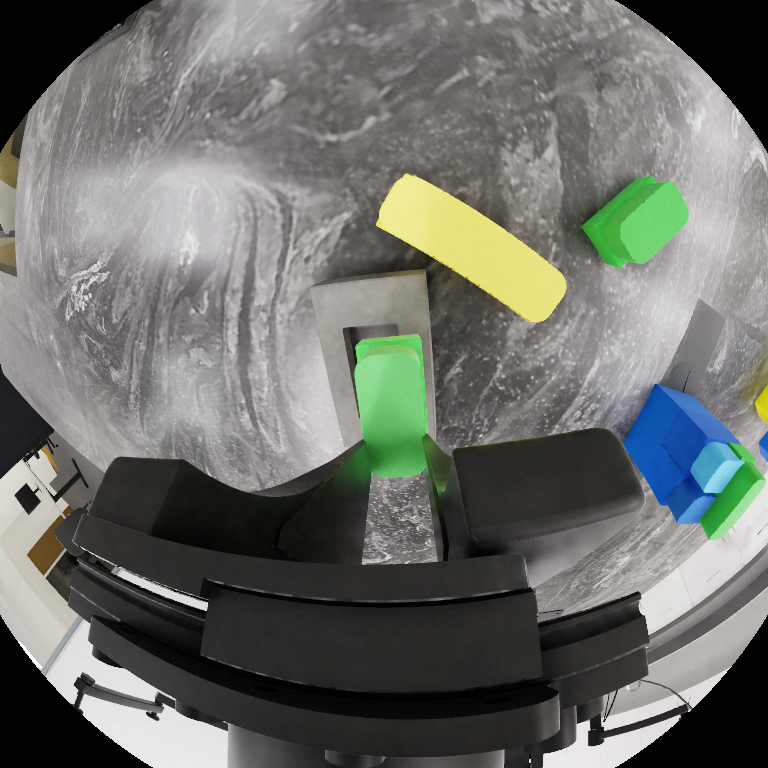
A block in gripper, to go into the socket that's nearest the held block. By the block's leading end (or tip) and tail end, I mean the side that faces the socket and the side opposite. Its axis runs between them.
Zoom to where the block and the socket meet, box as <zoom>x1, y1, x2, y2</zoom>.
<zoom>270, 240, 500, 470</zoom>
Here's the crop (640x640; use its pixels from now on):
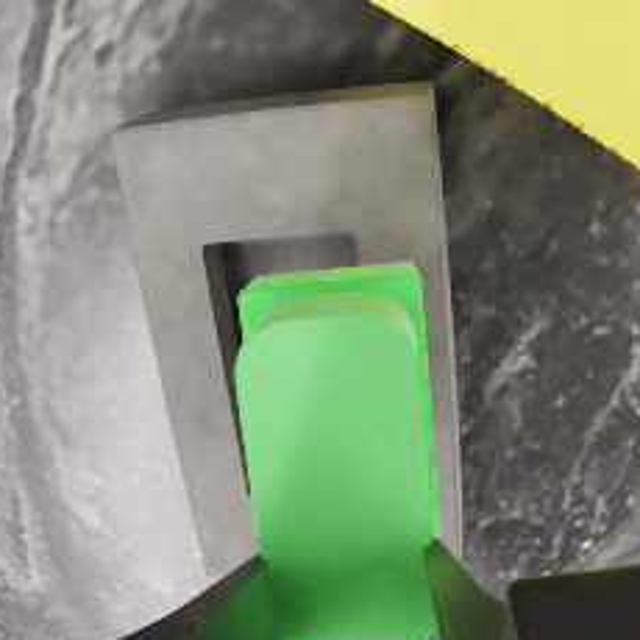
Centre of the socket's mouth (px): (296, 376)
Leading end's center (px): (350, 426)
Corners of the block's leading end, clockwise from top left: (252, 276), (415, 261), (437, 561), (291, 571)
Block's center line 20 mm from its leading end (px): (345, 461)
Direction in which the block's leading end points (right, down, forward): [0.07, -0.28, 0.96]
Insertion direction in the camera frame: [0.16, -0.46, 0.87]
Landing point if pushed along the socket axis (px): (363, 373)
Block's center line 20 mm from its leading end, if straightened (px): (335, 480)
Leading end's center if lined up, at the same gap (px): (275, 428)
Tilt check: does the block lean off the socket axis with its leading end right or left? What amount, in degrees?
Left, 1°
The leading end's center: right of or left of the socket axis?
Right
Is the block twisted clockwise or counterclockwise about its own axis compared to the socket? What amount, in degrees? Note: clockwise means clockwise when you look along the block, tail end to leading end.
0°
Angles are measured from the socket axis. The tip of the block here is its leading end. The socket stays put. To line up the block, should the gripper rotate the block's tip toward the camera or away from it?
Rotate the tip 12° toward the camera.
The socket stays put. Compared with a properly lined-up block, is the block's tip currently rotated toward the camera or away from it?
The tip is rotated 12° away from the camera.
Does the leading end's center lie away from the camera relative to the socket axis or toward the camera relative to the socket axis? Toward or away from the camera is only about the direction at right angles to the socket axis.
Toward
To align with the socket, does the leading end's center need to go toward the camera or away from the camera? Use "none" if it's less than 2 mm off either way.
Away
